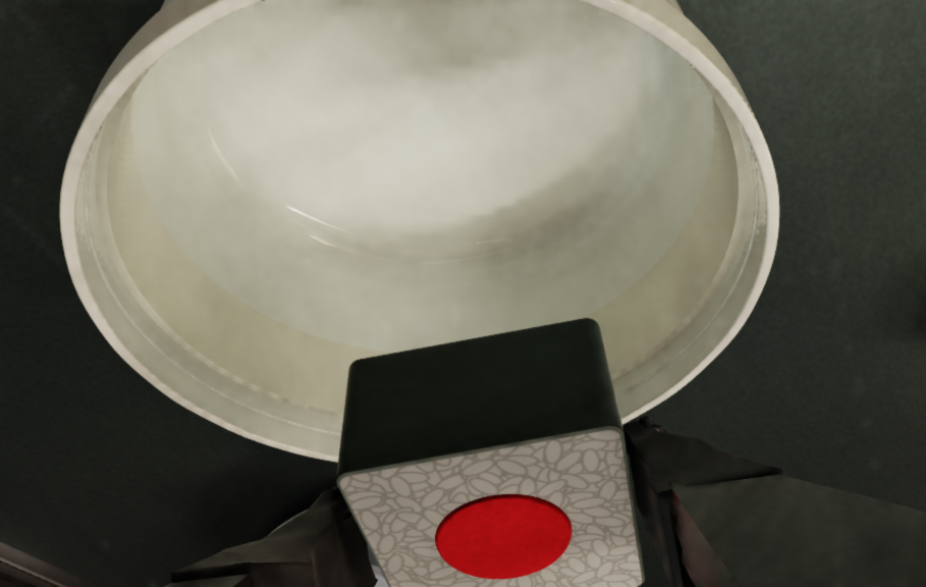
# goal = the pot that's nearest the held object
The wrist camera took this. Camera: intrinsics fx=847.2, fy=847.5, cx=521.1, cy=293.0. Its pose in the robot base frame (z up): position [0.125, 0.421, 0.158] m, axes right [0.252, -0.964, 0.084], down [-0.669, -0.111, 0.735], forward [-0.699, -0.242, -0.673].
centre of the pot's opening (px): (436, 289)
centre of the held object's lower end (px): (495, 417)
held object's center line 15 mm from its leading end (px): (501, 495)
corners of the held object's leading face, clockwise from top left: (345, 355), (596, 308), (621, 471), (411, 508)
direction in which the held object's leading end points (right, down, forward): [-0.08, -0.63, 0.77]
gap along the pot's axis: 22.6 mm
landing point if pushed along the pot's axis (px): (486, 310)
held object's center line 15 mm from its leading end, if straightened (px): (501, 504)
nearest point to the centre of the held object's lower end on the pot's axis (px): (439, 398)
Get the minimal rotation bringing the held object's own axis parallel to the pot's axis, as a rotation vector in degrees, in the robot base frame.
[2, -8, 0]
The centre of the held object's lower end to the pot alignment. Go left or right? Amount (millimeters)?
8.4 mm left
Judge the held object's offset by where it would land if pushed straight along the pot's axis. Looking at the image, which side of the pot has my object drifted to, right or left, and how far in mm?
Right, 8.4 mm
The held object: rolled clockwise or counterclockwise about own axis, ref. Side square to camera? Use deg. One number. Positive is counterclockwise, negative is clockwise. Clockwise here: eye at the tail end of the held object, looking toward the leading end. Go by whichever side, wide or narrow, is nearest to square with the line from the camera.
8.0
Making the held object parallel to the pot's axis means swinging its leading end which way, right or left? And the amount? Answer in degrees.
0.2 degrees left
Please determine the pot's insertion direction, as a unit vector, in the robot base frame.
[0.00, 0.00, -1.00]
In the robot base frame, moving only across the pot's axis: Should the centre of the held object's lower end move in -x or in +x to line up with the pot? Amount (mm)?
3.9 mm +x
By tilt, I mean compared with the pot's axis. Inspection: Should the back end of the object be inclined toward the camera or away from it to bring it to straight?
The back end should be inclined 8.3° away from the camera.
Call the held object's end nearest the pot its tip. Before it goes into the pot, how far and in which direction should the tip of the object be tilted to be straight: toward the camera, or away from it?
8.3° toward the camera
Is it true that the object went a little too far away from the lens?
Yes
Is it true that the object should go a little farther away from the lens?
No
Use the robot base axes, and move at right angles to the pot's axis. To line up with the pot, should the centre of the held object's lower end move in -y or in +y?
+y
